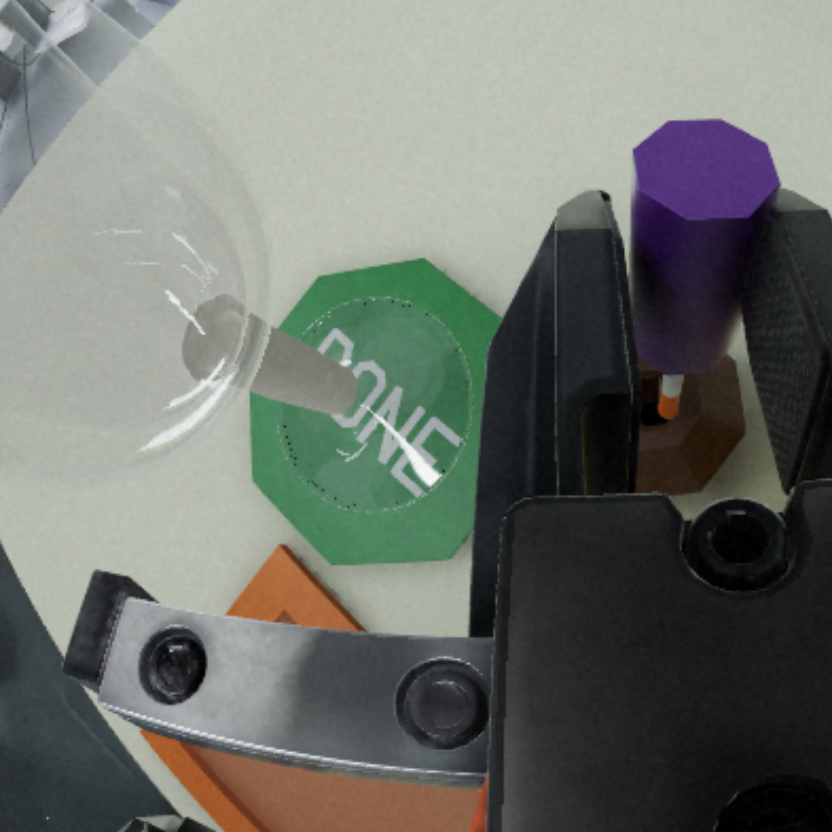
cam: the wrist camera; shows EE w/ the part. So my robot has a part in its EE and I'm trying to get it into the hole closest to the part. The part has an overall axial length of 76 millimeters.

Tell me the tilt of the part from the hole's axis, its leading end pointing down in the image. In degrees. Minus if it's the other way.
16
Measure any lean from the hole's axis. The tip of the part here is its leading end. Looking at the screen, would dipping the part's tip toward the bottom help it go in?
No
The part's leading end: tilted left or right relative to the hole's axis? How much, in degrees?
left, 3°
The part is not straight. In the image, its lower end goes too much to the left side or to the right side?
left
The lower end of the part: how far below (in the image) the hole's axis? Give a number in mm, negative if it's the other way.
3.0
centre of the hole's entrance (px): [652, 400]
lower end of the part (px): [667, 412]
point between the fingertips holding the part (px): [683, 194]
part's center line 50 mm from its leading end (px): [688, 283]
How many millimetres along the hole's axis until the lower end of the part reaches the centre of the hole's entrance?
Can't tell exactly from nearly end-on: probably 0 to 10 mm. A side view would settle it.
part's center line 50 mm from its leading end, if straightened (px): [671, 367]
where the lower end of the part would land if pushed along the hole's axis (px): [667, 413]
